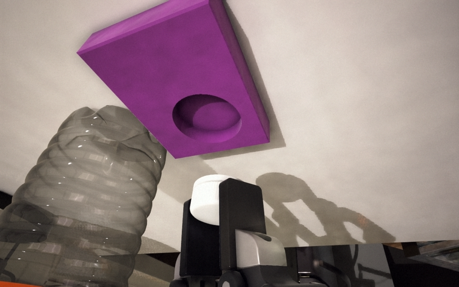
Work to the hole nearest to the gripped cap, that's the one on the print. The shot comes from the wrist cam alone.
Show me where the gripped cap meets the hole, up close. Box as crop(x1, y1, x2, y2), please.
crop(140, 40, 370, 270)
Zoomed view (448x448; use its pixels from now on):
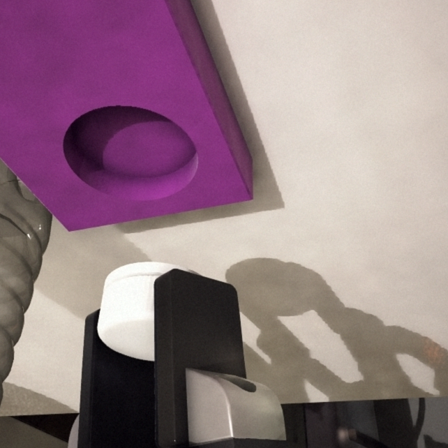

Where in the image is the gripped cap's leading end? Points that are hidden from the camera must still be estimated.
(159, 290)

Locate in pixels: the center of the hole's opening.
(130, 158)

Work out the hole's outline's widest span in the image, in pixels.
137 px

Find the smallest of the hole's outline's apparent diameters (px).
92 px

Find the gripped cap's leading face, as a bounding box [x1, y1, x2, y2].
[105, 261, 214, 315]

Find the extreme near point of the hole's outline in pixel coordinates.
(135, 106)

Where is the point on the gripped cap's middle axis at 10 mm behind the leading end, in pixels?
(155, 324)

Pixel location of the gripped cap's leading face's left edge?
(104, 283)

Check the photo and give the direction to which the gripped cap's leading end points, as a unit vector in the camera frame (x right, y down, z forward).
[0.08, -0.78, 0.62]

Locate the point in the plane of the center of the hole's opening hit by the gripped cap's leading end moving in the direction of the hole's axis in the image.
(168, 217)

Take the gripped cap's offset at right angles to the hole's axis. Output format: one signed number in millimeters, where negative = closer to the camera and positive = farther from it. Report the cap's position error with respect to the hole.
24.1

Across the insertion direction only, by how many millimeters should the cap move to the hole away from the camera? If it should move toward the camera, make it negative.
-24.1 mm
